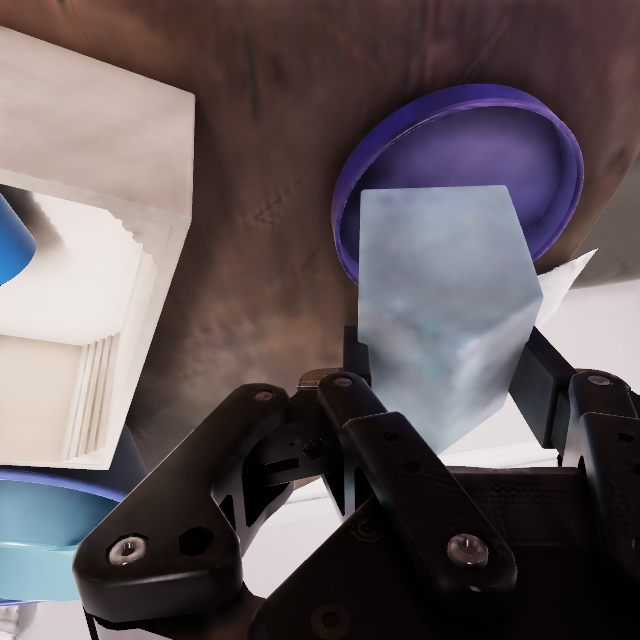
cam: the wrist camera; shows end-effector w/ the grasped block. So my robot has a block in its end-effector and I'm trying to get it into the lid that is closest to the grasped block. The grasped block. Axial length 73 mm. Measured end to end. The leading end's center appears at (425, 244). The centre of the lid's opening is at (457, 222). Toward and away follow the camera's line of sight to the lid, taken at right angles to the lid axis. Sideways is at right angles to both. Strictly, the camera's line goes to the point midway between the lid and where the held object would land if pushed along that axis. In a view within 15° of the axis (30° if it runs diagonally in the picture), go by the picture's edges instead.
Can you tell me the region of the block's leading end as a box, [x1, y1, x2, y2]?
[358, 183, 506, 294]
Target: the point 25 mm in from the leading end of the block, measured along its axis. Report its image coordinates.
(433, 291)
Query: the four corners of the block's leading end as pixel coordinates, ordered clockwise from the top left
(360, 187), (506, 183), (479, 293), (358, 294)
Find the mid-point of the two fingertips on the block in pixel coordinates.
(433, 349)
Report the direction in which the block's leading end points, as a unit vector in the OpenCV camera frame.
[0.03, -0.73, 0.68]
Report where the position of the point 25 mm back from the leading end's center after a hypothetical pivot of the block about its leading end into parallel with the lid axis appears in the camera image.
(445, 293)
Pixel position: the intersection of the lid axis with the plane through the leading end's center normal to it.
(463, 234)
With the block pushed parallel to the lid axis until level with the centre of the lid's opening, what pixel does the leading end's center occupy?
(420, 232)
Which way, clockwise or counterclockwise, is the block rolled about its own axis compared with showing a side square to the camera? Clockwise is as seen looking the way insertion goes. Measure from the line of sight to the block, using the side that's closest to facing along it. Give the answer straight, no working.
Clockwise
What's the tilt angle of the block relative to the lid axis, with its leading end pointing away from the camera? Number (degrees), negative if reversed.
+7
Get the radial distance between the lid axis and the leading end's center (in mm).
14.6
